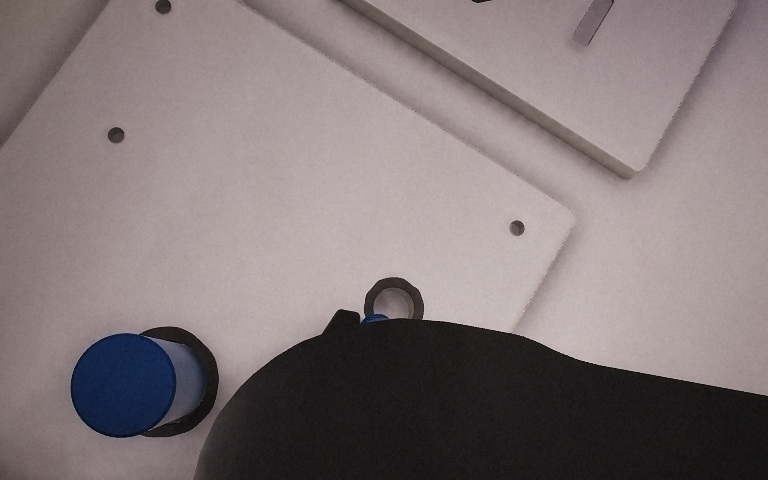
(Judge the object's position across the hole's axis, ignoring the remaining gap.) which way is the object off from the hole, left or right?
left
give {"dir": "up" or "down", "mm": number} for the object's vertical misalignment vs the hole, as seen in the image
{"dir": "down", "mm": 5}
